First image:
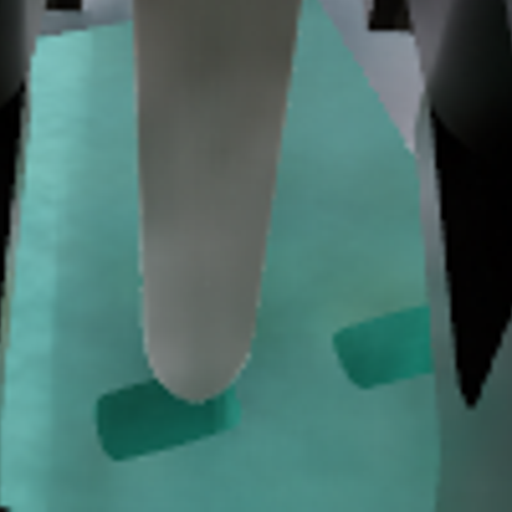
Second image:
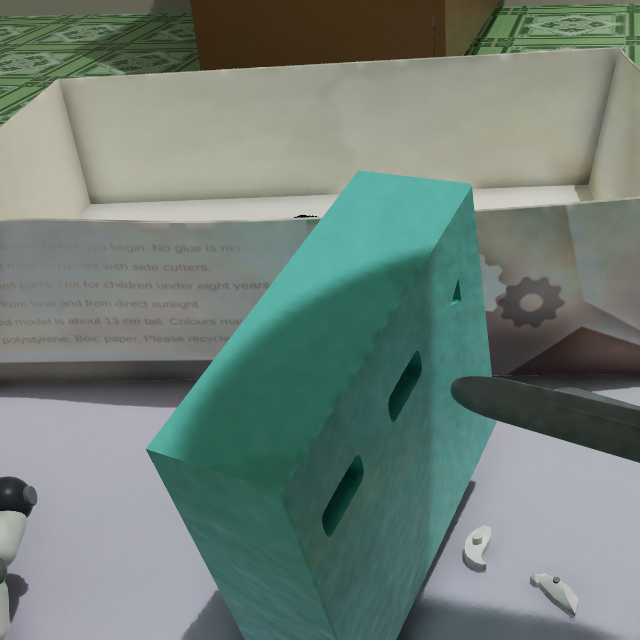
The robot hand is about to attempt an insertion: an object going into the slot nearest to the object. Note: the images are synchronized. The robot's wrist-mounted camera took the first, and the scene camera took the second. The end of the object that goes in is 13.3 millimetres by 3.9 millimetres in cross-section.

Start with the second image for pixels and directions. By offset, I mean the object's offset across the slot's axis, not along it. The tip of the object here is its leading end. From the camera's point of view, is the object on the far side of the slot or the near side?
The near side

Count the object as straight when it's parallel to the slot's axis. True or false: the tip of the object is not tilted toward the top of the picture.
False

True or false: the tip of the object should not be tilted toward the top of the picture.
True

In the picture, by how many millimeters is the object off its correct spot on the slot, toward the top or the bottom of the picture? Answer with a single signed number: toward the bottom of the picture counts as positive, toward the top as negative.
-2.3 mm

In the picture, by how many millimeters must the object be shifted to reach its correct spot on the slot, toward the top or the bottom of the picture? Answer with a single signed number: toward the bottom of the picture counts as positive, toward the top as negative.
+2.3 mm
